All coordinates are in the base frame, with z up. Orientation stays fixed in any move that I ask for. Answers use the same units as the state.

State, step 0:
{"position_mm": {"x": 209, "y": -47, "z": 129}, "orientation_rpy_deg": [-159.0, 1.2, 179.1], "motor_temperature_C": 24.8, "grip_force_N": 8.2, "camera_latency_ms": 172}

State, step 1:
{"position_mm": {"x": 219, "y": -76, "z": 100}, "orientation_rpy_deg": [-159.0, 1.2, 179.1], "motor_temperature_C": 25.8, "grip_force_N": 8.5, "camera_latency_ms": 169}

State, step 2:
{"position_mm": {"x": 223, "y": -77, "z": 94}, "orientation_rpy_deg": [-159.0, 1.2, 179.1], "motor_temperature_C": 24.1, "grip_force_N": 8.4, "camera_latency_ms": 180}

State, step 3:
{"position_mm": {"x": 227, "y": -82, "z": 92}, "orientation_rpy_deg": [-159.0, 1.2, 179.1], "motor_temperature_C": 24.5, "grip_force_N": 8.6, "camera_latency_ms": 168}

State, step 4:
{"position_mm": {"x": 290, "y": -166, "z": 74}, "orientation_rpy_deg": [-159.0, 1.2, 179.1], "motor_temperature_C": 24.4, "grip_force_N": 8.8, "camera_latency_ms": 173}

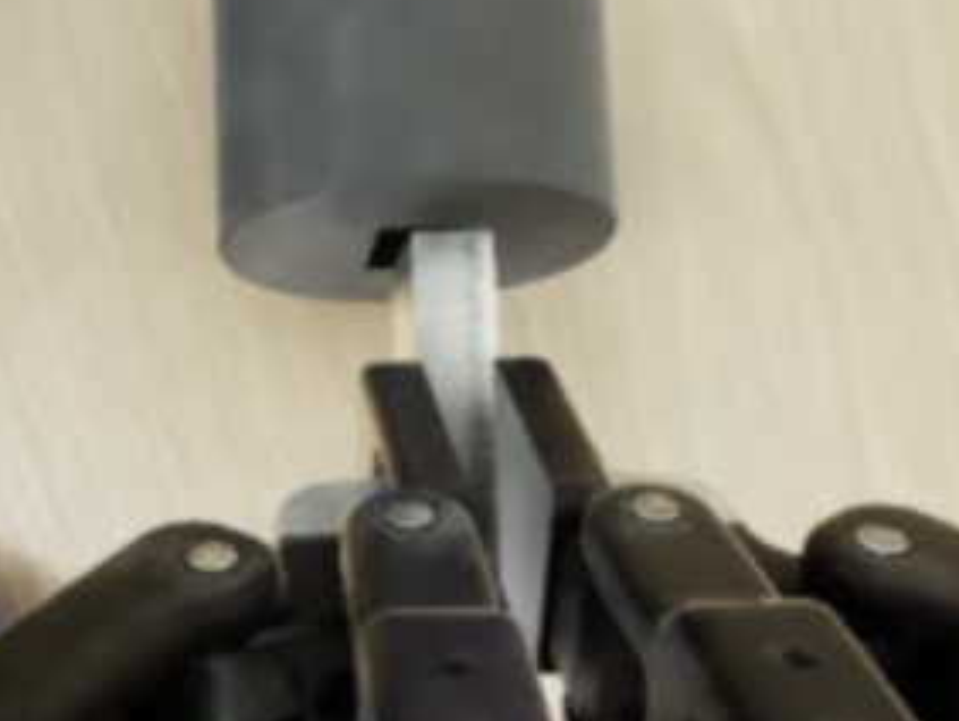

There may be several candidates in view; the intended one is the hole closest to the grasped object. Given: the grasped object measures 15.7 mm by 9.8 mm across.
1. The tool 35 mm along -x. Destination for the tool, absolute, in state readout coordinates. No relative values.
{"x": 255, "y": -166, "z": 74}
